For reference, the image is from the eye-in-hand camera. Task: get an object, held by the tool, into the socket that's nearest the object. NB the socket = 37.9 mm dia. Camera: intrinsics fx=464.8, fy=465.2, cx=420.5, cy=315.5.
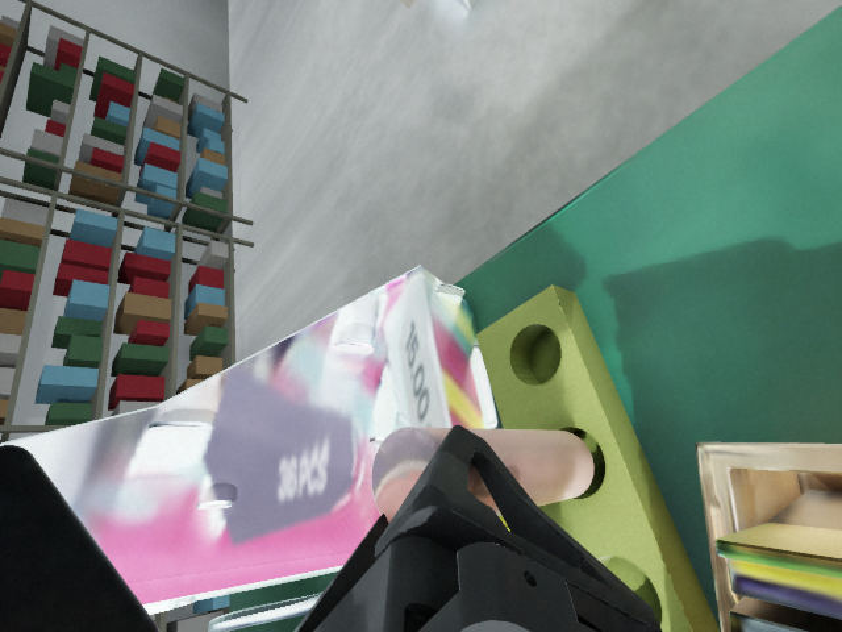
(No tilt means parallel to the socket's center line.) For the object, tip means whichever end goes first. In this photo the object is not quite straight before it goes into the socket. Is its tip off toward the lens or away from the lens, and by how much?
Away from the lens, 9°
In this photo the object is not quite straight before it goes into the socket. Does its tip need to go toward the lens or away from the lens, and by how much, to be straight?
Toward the lens, 9°
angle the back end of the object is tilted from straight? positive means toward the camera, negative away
+9°
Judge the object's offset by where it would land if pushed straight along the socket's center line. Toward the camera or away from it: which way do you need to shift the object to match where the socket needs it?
Toward
